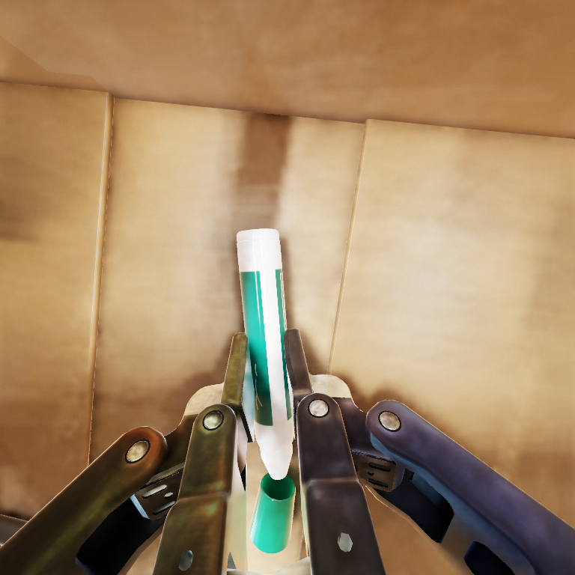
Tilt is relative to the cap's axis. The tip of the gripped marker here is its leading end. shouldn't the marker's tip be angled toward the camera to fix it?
yes
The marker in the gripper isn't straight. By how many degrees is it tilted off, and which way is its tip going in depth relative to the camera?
2°, tip away from the camera
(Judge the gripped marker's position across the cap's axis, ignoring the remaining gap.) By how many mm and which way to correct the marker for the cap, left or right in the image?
1 mm right
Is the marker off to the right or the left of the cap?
It's off to the left.
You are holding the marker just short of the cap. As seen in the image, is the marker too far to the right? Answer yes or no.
No
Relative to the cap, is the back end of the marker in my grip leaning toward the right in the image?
No
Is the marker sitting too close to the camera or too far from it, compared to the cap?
Too far
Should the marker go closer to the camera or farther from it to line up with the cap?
Closer
